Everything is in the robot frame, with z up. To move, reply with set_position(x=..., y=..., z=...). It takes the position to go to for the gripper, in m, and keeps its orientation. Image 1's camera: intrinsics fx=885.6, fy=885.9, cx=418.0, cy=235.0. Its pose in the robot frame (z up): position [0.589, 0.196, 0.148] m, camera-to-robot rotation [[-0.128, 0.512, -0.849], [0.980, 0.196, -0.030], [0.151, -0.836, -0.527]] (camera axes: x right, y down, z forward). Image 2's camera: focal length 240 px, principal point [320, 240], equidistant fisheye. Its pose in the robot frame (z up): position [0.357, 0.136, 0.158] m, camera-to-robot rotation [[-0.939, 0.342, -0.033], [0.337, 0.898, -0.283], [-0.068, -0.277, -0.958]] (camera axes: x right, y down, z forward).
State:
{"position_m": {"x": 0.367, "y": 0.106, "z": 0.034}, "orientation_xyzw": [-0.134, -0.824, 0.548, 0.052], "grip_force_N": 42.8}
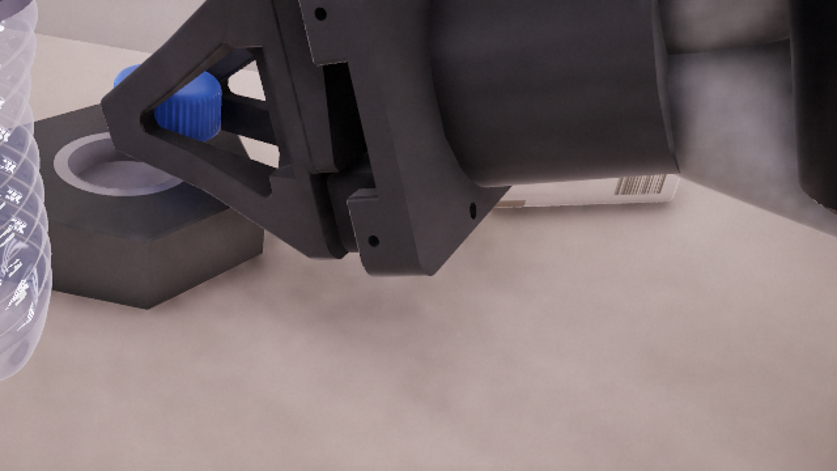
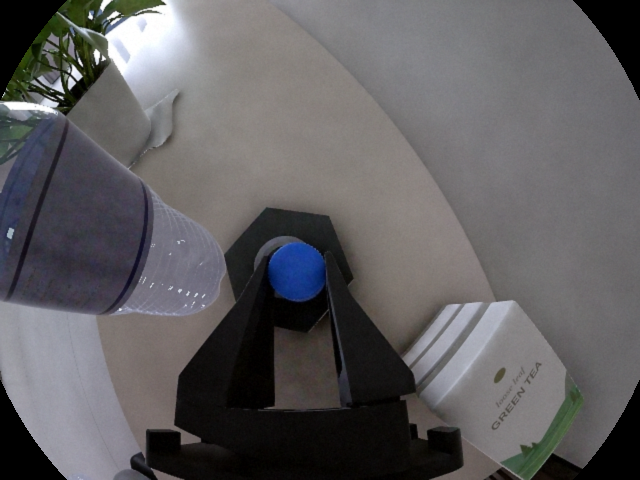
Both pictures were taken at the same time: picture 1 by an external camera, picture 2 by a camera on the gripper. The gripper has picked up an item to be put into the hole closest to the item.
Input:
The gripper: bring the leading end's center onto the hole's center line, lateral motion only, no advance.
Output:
set_position(x=0.375, y=0.097, z=0.034)
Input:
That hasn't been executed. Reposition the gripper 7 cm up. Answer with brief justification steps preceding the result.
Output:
Now at {"x": 0.367, "y": 0.106, "z": 0.034}
Move by {"x": 0.000, "y": 0.000, "z": 0.070}
x: 0.367 + 0.000 = 0.367
y: 0.106 + 0.000 = 0.106
z: 0.034 + 0.070 = 0.104
Final answer: set_position(x=0.367, y=0.106, z=0.104)
